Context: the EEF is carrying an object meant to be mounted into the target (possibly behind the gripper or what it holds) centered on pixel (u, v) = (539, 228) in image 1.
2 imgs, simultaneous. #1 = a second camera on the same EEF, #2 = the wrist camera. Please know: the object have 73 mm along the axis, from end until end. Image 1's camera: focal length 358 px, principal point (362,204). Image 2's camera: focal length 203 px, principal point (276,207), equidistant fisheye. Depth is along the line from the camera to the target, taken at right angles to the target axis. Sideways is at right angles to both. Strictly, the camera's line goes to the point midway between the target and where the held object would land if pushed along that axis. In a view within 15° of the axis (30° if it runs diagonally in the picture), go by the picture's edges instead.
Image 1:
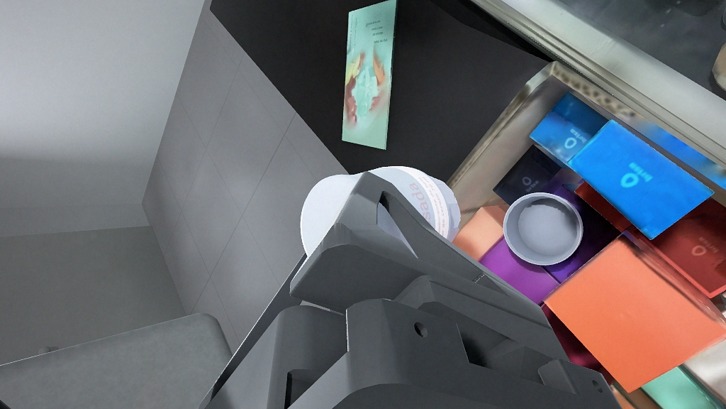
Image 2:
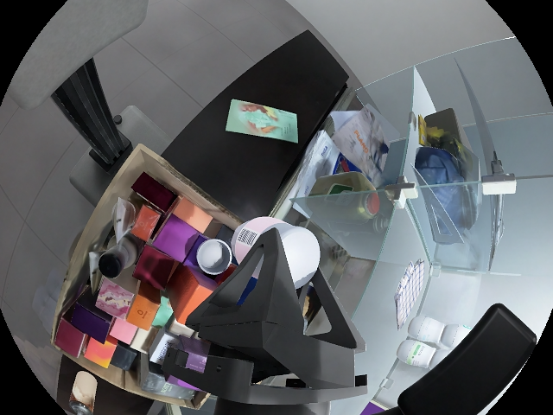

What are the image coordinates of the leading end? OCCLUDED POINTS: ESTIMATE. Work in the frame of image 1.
(422,215)

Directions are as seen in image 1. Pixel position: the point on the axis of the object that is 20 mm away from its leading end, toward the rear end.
(403,218)

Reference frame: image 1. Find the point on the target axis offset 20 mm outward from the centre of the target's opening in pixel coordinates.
(531,231)

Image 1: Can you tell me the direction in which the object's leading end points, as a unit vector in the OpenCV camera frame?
[0.63, -0.06, 0.78]

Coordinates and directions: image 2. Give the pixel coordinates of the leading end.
(252,242)

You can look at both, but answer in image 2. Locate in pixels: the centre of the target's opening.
(215,257)

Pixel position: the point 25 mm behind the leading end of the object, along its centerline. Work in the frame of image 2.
(264,247)

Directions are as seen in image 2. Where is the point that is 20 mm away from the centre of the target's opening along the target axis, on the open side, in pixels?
(218,260)

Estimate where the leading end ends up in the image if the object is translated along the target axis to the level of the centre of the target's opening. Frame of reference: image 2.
(221,233)

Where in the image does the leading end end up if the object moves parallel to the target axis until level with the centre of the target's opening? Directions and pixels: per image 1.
(494,206)

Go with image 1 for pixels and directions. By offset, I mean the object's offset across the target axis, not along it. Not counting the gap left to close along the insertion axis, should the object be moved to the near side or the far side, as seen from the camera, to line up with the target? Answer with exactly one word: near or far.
near

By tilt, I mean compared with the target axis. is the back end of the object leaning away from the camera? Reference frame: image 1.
no

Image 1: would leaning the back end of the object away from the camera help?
yes

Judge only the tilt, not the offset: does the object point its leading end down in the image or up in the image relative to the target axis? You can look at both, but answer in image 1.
up

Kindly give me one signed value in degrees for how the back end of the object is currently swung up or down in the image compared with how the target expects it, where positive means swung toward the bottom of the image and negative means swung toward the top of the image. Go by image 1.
+1.8°
